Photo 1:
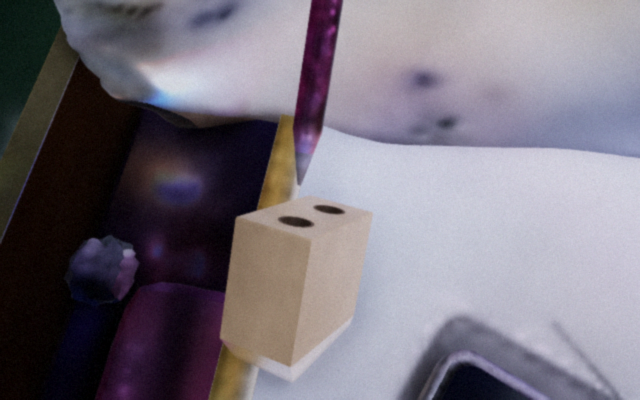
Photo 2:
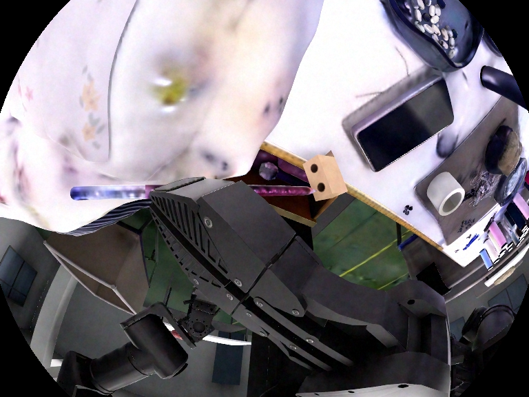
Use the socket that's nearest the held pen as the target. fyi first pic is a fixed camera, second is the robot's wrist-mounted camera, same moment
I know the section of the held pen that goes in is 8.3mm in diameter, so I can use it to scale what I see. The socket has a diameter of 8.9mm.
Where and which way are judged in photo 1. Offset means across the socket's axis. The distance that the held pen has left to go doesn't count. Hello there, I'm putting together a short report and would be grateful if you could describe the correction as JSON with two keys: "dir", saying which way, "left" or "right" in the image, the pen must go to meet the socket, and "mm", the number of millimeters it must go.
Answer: {"dir": "right", "mm": 1}
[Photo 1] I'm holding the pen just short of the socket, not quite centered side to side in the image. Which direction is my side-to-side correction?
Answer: Rightward.
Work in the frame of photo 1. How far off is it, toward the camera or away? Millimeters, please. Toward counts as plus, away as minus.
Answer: +4 mm
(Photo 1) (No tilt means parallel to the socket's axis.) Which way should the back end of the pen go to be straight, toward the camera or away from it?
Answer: Toward the camera, by 6°.
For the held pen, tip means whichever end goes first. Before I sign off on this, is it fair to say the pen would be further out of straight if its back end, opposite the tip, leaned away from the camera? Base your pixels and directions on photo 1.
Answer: Yes
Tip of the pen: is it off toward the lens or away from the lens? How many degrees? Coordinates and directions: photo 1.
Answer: Toward the lens, 6°
